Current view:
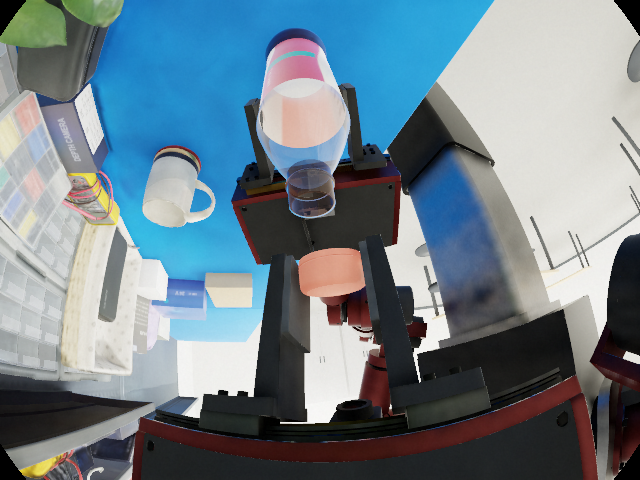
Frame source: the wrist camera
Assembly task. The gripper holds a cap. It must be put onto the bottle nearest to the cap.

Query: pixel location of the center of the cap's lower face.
[330, 259]

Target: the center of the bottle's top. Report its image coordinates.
[312, 205]

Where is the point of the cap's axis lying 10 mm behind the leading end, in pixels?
[333, 280]

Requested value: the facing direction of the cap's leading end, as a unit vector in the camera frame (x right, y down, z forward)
[-0.11, -0.91, 0.40]

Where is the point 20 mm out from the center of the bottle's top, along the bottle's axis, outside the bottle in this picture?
[316, 237]

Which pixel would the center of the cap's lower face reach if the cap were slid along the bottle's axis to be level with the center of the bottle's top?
[321, 199]

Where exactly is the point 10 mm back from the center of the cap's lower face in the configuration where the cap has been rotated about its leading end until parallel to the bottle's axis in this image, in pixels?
[333, 279]

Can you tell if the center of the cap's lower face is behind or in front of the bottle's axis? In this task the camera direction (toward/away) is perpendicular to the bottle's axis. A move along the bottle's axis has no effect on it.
In front

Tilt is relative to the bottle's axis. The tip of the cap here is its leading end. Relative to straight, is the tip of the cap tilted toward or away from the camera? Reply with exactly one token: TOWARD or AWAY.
TOWARD

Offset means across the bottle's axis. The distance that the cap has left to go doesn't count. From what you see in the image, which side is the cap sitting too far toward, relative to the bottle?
The right

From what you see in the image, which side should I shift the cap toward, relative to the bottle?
The left

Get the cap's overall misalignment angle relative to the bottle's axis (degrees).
4
